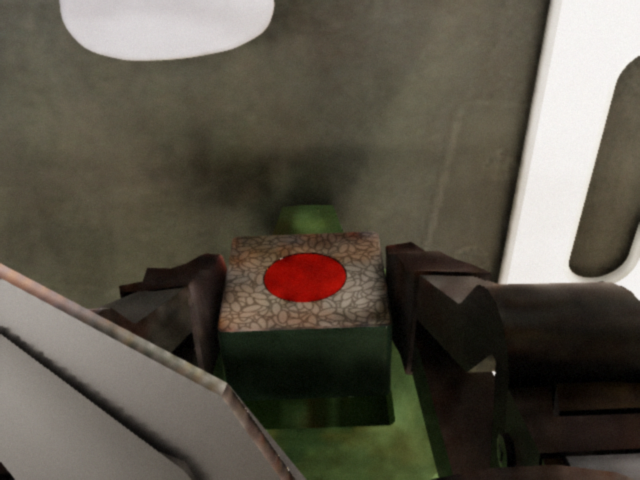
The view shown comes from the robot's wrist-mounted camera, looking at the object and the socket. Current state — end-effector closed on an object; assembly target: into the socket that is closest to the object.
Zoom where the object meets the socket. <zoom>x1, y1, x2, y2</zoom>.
<zoom>150, 120, 510, 480</zoom>
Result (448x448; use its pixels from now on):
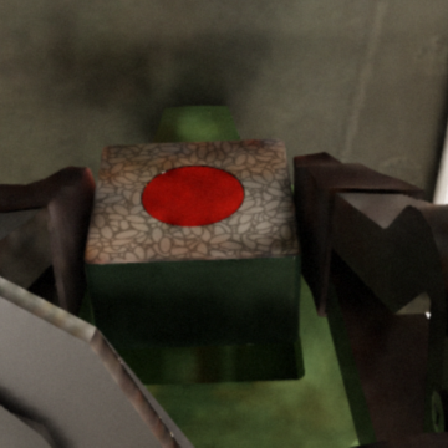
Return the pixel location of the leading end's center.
(197, 279)
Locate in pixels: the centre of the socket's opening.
(198, 303)
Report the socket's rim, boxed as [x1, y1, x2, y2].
[93, 233, 305, 387]
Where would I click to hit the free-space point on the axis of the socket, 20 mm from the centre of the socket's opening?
(194, 226)
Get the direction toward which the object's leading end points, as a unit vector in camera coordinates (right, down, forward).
[0.04, 0.84, 0.54]
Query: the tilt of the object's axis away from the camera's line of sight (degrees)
48°
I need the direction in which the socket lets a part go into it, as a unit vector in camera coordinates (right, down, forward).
[0.03, 0.79, 0.61]
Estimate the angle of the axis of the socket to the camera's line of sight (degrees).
42°
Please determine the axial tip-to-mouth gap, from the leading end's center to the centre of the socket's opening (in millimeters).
2.0 mm
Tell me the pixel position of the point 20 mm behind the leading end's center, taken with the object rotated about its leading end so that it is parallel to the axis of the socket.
(193, 202)
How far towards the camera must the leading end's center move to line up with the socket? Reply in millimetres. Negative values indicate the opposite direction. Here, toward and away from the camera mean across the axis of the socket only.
4.3
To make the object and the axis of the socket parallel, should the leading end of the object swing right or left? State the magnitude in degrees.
0°
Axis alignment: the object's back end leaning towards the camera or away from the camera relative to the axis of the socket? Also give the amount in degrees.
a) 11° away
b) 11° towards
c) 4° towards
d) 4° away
d
